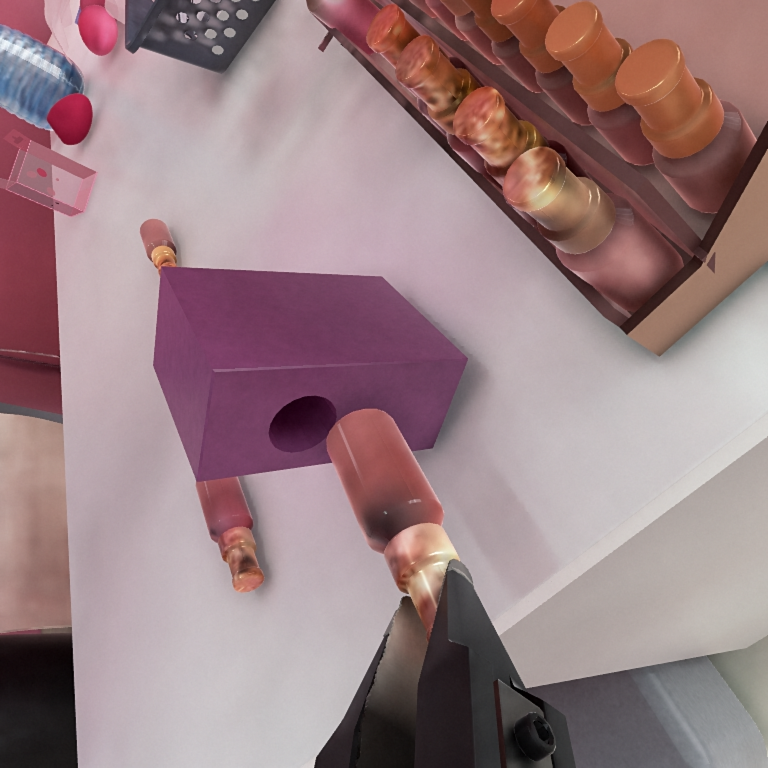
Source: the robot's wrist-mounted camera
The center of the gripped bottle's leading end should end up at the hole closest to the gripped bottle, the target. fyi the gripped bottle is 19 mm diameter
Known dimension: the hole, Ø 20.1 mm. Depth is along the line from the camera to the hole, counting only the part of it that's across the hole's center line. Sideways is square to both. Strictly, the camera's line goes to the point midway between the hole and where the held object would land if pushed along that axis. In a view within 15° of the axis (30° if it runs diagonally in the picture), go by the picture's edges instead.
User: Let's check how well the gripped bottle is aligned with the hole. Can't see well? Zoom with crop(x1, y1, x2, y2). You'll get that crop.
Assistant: crop(200, 240, 620, 660)
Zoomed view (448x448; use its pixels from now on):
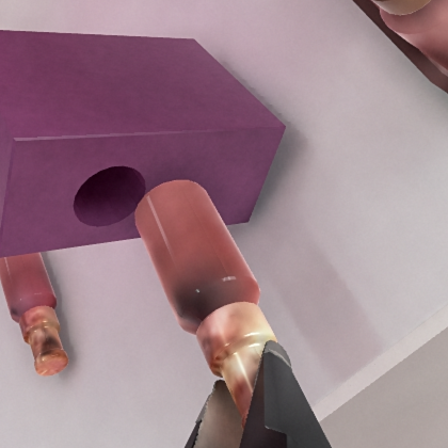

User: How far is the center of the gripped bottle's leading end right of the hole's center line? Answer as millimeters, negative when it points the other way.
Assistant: 11

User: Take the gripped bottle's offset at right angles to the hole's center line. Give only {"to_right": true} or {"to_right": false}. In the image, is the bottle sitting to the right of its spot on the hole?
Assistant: {"to_right": true}

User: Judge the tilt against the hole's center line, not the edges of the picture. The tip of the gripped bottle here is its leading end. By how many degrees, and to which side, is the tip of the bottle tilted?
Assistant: 7° to the right

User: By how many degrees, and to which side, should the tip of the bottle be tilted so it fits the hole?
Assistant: 7° to the left

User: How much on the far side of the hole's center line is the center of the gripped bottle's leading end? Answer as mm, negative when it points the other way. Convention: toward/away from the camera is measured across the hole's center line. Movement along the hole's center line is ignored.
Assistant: -2

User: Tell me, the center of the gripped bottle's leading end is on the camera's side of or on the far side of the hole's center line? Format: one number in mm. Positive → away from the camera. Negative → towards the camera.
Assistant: -2

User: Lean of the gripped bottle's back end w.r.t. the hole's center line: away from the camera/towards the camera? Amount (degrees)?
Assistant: 0°

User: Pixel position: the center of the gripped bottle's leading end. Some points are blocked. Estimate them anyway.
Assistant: [169, 204]

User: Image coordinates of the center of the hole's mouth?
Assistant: [110, 197]

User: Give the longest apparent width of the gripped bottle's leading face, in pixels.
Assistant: 75

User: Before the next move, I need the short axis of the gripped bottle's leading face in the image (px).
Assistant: 48

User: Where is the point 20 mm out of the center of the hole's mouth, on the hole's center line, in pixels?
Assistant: [141, 248]

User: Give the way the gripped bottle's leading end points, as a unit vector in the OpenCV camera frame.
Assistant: [-0.36, -0.63, 0.68]

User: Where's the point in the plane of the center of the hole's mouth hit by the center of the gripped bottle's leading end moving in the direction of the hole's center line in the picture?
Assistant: [144, 168]
